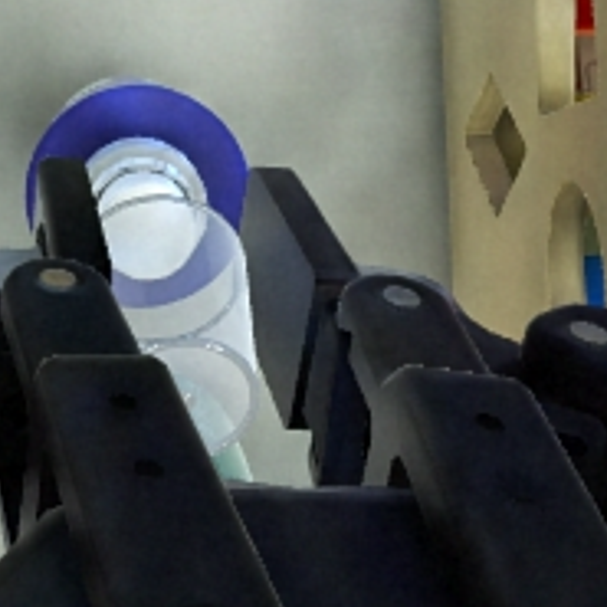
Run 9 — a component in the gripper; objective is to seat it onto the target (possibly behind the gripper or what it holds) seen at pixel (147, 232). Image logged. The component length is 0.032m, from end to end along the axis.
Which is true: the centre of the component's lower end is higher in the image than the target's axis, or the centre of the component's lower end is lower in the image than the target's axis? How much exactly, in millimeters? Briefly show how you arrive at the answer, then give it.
Leading end at (157, 270), target at (147, 232)
Gap along the axis ≈ 34.4 mm
Pushed straight on, it lands at (147, 234)
Its miss has a component of 2.6 px toward the bottom of the picture
Scale that way ≈ 5.57 px/mm
Offset = 2.6 / 5.57 = 0.5 mm
Answer: 0.5 mm lower
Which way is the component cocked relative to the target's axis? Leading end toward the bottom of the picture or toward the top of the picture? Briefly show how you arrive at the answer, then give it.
Leading end at (157, 270)
30 mm back along its center line: (182, 394)
If it were straight, that would be at (169, 315)
The difference has a component of 83.2 px toward the bottom of the picture
At about 7.93 px/mm, that's 83.2 / 7.93 = 10.5 mm
Its tail end leans asin(10.5 / 30) = 20° that way, so its leading end points toward the top of the picture
Answer: up
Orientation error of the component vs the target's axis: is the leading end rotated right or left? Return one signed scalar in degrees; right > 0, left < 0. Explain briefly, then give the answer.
Leading end at (157, 270)
30 mm back along its center line: (182, 394)
If it were straight, that would be at (169, 315)
The difference has a component of 15.4 px right
At about 8.18 px/mm, that's 15.4 / 8.18 = 1.9 mm
Its tail end leans asin(1.9 / 30) = 4° that way, so its leading end points left
Answer: -4
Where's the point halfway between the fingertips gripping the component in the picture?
(156, 218)
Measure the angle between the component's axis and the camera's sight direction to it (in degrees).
32
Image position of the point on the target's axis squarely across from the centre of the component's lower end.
(157, 267)
